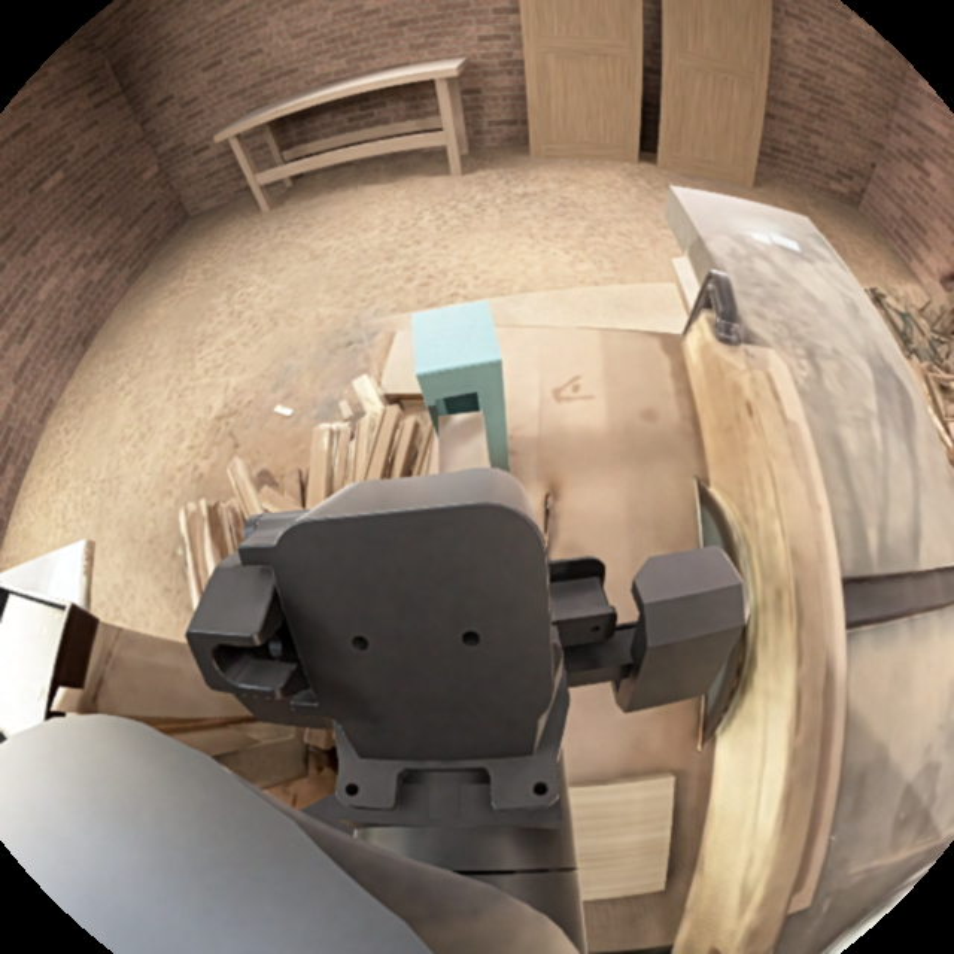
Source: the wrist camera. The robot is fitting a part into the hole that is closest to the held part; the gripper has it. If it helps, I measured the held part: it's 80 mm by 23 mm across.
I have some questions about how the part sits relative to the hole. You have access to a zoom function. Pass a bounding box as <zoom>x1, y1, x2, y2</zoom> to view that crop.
<zoom>360, 330, 580, 550</zoom>
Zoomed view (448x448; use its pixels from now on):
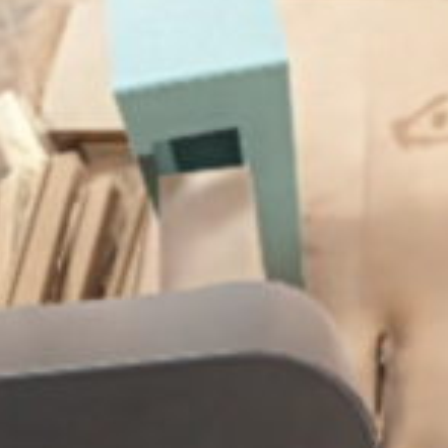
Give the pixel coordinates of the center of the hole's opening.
[213, 213]
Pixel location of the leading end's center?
[222, 265]
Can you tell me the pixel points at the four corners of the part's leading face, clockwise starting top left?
[159, 176], [249, 165], [272, 335], [202, 342]
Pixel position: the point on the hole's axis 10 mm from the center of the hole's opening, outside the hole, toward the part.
[217, 240]
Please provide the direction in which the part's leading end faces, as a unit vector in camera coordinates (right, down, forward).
[-0.06, -0.81, 0.58]
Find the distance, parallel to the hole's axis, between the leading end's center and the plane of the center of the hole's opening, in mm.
21.7 mm
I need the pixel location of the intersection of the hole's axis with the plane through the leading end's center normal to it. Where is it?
[222, 274]
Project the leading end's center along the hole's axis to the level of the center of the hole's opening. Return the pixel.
[213, 204]
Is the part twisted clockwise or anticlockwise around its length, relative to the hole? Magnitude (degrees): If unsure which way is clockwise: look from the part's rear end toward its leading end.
Clockwise, 1 deg
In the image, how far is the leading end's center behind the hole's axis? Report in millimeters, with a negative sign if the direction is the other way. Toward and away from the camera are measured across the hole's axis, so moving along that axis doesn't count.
-5.2
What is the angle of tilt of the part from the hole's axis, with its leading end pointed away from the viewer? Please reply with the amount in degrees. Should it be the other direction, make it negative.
+9
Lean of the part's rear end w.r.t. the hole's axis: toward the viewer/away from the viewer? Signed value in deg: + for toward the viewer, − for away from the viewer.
+9
